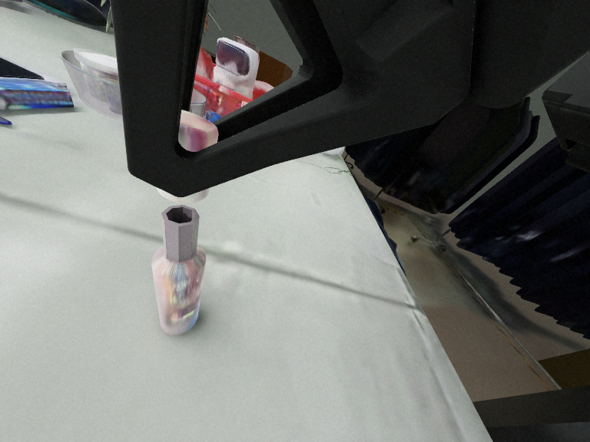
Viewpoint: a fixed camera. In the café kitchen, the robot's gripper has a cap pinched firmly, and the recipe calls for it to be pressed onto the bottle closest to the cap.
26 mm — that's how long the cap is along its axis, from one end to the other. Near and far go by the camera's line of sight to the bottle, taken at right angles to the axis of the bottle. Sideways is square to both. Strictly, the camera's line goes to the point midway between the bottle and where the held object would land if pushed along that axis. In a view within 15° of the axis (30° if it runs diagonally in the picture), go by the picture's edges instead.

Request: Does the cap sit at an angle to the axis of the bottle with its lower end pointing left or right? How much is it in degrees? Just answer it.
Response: 2° left
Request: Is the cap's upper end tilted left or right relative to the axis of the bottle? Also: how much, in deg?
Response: 2° right
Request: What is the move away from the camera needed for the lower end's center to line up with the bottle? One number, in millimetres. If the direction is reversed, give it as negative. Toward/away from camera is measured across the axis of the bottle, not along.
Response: -3
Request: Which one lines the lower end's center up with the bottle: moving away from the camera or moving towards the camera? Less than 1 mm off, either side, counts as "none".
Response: Towards
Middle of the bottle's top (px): (181, 214)
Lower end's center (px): (184, 190)
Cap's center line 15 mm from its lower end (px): (186, 153)
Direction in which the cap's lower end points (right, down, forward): [-0.40, 0.73, 0.56]
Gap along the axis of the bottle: 10 mm
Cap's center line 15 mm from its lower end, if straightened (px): (184, 153)
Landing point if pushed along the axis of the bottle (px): (183, 210)
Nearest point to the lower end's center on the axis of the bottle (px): (181, 195)
